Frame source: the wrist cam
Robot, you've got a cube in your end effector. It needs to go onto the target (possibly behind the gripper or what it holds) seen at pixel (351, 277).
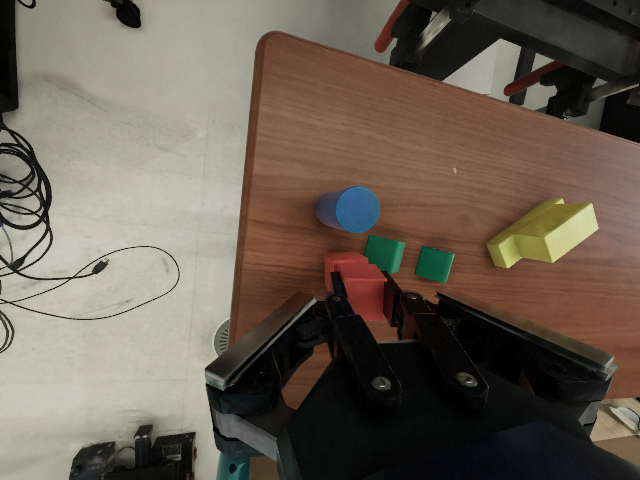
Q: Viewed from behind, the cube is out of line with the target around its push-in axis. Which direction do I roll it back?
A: Counterclockwise
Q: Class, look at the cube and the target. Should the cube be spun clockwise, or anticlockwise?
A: anticlockwise
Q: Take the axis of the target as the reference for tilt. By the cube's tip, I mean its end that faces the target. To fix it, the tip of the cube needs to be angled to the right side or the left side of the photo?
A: It needs to be angled to the left side.
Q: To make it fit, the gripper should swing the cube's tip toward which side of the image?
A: Left
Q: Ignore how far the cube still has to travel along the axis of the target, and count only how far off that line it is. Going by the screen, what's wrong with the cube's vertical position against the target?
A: It's low
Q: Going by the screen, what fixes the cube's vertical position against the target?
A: Bring it higher
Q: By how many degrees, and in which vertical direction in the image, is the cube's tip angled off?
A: 5° up
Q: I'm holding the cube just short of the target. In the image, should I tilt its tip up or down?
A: Down
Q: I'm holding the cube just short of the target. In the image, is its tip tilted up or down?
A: Up
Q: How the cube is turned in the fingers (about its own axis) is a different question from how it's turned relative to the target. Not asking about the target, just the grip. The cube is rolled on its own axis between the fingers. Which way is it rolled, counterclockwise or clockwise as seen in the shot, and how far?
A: Clockwise, 4°
